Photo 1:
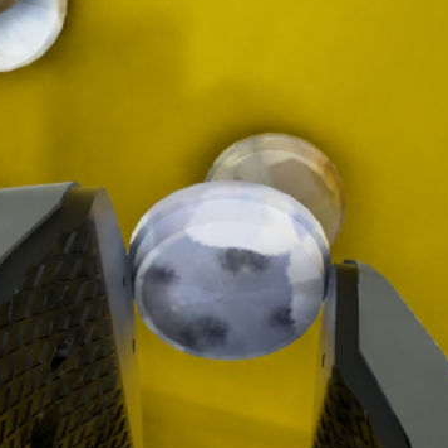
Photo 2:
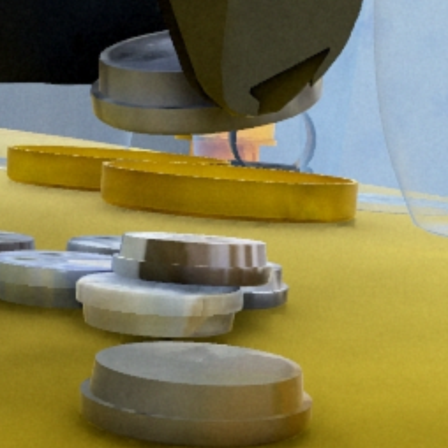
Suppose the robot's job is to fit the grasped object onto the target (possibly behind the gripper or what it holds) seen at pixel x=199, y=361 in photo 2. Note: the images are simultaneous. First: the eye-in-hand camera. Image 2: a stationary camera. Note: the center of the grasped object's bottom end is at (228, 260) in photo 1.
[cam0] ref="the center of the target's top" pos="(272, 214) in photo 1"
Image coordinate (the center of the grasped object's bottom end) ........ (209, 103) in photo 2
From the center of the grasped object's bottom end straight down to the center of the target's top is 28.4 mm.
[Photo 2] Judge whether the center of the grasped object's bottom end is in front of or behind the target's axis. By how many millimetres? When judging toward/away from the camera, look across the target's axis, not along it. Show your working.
Photo 2: leading end at (209, 103), target at (199, 361)
Photo 1: leading end at (228, 260), target at (272, 214)
Let g be the gap along the axis, d the offset away from photo 2's camera, and s the offset to the right in photo 2
s ≈ -0.6 mm
In photo 2 it looks 29.2 mm out along the axis: 0.98 g + 0.2 d = 29.2
In photo 1 it looks -5.5 mm across the axis (right is positive): -0.72 d + 0.69 s = -5.5
Solving: g = 28.4 mm, d = 7.1 mm
=> 7.1 mm behind
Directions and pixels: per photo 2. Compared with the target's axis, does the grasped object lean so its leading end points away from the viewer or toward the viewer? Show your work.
If it were straight, the grasped object would be seen about 90° from end-on
It's seen about 76° from end-on
Its rear end leans 90 - 76 = 14° toward the viewer, so its leading end points away from the viewer
=> Away
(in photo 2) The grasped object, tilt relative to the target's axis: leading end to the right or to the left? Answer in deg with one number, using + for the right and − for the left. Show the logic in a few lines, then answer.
Leading end at (209, 103)
10 mm back along its center line: (200, 15)
If it were straight, that would be at (214, 13)
The difference has a component of 14.5 px to the left
At about 9.08 px/mm, that's 14.5 / 9.08 = 1.6 mm
Its rear end leans asin(1.6 / 10) = 9° that way, so its leading end points to the right
=> +9
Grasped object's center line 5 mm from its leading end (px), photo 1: (228, 287)
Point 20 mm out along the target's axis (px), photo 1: (271, 265)
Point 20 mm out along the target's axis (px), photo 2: (210, 182)
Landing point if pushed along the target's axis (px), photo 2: (194, 348)
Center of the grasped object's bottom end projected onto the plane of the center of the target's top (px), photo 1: (240, 188)
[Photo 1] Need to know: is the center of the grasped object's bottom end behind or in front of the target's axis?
In front
